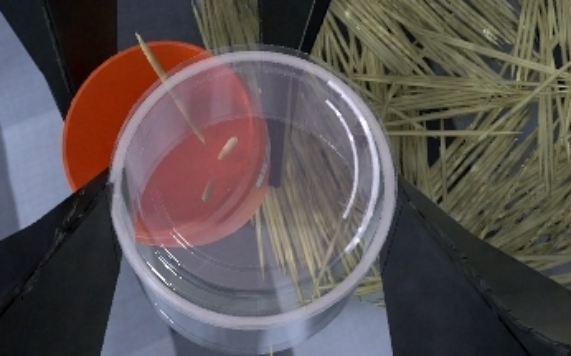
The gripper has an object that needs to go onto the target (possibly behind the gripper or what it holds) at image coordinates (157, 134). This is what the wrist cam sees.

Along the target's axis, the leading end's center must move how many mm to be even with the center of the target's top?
14 mm
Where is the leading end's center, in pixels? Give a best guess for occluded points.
[251, 224]
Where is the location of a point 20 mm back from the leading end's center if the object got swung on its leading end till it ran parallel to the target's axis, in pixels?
[235, 215]
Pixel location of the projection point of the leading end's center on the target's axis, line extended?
[141, 122]
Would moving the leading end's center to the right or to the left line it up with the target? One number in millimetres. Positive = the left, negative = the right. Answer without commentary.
24
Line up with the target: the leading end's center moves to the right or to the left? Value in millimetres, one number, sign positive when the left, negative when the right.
24
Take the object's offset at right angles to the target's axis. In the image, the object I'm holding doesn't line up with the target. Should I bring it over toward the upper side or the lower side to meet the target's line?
upper
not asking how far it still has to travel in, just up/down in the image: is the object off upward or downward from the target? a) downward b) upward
a
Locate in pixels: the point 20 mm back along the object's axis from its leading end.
[253, 191]
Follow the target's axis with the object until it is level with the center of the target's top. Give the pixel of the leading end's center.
[260, 229]
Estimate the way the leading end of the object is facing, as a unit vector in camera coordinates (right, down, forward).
[-0.07, 0.57, 0.82]
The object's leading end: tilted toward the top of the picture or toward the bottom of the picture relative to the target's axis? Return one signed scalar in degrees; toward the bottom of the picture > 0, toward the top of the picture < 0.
12.4
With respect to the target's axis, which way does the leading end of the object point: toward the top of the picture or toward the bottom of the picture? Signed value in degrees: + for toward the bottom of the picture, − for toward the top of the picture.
12.4
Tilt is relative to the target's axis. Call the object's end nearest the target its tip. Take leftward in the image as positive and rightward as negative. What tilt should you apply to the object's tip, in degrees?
-8.7°
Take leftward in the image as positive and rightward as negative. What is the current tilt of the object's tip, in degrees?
8.7°
